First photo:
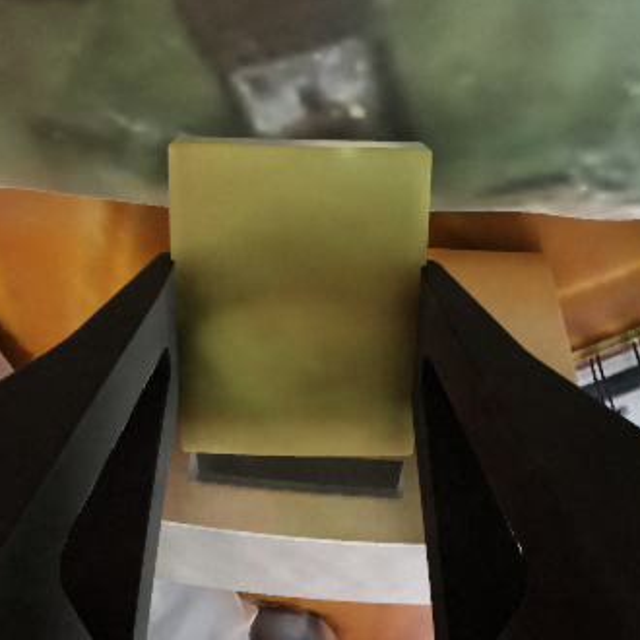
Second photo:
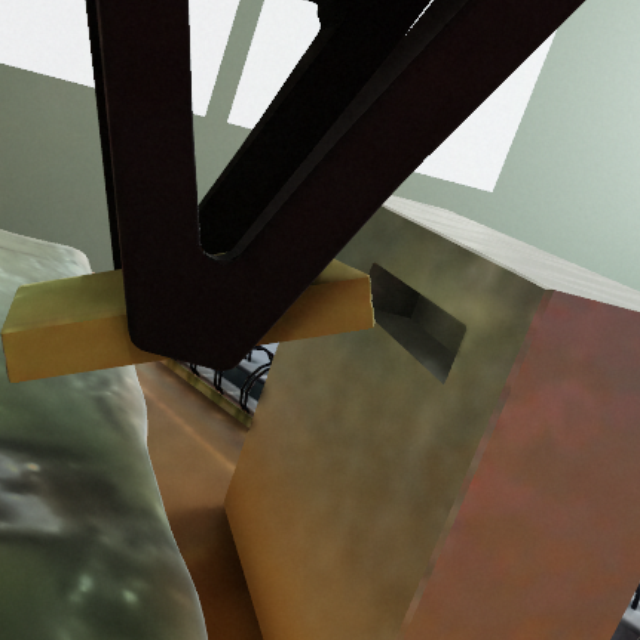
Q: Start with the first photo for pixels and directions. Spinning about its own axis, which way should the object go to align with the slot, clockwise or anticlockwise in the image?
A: It should go clockwise.

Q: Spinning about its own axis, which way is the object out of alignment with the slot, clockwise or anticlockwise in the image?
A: It's out anticlockwise.

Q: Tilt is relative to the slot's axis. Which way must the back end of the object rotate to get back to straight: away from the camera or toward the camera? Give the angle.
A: Toward the camera, 23°

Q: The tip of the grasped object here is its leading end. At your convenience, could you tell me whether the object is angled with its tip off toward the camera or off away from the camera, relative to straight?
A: Toward

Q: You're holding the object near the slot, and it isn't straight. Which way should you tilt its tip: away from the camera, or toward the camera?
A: away

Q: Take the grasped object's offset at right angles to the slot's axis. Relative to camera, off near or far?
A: Near

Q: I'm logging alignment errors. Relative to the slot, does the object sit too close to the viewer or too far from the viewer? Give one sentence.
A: It sits too close to the viewer.
